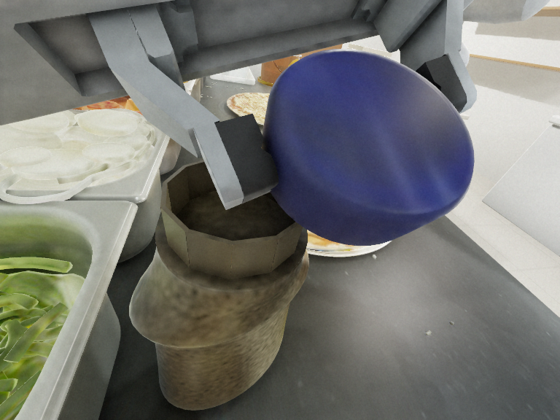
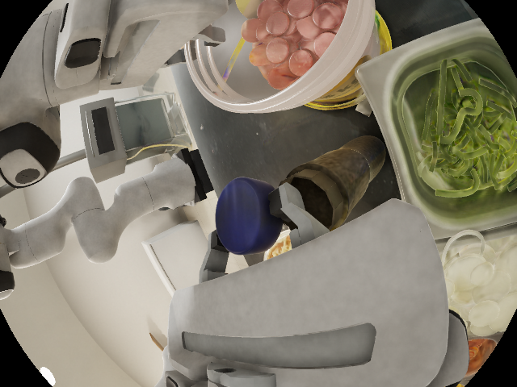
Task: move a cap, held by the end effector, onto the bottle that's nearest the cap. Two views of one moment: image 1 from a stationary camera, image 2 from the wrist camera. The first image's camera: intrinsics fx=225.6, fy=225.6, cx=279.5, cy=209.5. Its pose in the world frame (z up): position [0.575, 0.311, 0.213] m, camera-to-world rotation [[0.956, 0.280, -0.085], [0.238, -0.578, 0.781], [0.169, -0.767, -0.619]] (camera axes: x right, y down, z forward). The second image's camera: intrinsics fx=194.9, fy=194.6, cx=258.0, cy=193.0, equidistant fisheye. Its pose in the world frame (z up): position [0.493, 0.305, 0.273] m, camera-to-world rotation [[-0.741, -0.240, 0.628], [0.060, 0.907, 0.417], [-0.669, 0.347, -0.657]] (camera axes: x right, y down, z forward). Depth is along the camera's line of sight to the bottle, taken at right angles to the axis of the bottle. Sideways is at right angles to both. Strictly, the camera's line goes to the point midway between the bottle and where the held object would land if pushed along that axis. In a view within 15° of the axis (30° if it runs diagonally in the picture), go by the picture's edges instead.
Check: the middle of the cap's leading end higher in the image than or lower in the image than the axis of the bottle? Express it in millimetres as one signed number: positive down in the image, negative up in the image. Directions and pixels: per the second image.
-15.3
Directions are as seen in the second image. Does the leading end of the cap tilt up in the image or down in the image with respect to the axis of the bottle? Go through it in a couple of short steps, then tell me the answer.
Leading end at (255,216)
20 mm back along its center line: (234,215)
If it were straight, that would be at (236,228)
The difference has a component of 11.3 px up in the image
At about 1.4 px/mm, that's 11.3 / 1.4 = 8.1 mm
Its back end leans asin(8.1 / 20) = 24° that way, so its leading end points down in the image
Answer: Down
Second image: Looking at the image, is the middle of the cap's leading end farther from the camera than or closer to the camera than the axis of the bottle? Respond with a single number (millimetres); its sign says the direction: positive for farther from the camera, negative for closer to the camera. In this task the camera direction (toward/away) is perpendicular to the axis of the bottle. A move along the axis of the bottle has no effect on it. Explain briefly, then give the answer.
The second image: leading end at (255,216), bottle at (302,209)
The first image: leading end at (344,163), bottle at (239,190)
Let g be the gap along the axis, d the offset away from the second image's camera, and s the offset downward in the second image
s ≈ -15.3 mm
In the second image it looks 32.1 mm out along the axis: 0.65 g + 0.76 d + 0.06 s = 32.1
In the first image it looks 33.9 mm across the axis (right is positive): 0.91 d - 0.42 s = 33.9
Solving: g = 15.5 mm, d = 30.2 mm
Answer: +30.2
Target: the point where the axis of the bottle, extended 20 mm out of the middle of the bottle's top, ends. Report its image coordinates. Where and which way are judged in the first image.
(243,135)
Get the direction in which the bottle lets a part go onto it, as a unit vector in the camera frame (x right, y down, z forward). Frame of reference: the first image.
[-0.17, 0.77, 0.62]
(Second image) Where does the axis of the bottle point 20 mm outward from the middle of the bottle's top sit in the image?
(286,221)
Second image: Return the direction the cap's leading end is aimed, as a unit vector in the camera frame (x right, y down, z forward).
[0.71, 0.13, 0.69]
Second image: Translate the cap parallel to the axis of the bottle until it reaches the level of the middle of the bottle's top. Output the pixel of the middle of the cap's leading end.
(268,208)
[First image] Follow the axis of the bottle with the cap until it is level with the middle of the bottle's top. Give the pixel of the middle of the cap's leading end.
(330,200)
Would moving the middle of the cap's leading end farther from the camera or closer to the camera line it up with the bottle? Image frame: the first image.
Closer
